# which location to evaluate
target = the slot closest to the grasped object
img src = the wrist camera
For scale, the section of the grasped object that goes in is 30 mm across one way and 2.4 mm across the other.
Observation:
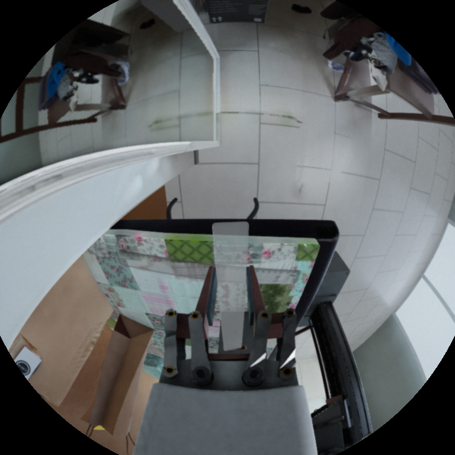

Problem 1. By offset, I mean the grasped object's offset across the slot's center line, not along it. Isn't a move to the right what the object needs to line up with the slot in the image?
Yes

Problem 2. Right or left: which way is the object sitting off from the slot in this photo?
left

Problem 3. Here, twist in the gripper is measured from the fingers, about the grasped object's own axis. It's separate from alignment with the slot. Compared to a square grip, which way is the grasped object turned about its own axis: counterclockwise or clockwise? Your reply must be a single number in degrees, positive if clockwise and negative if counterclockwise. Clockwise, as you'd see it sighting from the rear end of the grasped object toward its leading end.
-12

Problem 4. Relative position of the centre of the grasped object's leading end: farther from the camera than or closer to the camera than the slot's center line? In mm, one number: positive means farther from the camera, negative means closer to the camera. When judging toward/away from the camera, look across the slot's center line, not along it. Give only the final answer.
-2.8

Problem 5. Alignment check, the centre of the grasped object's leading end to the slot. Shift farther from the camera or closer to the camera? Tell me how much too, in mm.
farther, 2.8 mm

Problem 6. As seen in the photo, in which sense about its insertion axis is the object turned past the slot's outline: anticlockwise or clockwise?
anticlockwise

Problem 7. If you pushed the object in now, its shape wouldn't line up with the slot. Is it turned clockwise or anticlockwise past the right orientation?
It's turned anticlockwise past it.

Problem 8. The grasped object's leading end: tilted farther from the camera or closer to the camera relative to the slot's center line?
closer

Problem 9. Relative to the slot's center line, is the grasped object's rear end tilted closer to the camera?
no

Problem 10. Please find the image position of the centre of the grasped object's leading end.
[232, 349]

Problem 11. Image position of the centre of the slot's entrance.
[234, 347]

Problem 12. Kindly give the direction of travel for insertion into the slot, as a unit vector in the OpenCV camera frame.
[0.05, 0.88, 0.47]

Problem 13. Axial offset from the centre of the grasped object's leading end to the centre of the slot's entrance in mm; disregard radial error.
Hard to tell from this far: probably 0 to 19 mm. A closer look would help.

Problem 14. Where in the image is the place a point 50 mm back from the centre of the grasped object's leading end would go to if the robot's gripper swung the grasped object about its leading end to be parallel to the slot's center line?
[232, 337]

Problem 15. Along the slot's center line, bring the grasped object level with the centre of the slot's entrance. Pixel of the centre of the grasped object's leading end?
[232, 349]

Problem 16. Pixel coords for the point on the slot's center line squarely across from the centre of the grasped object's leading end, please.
[234, 347]
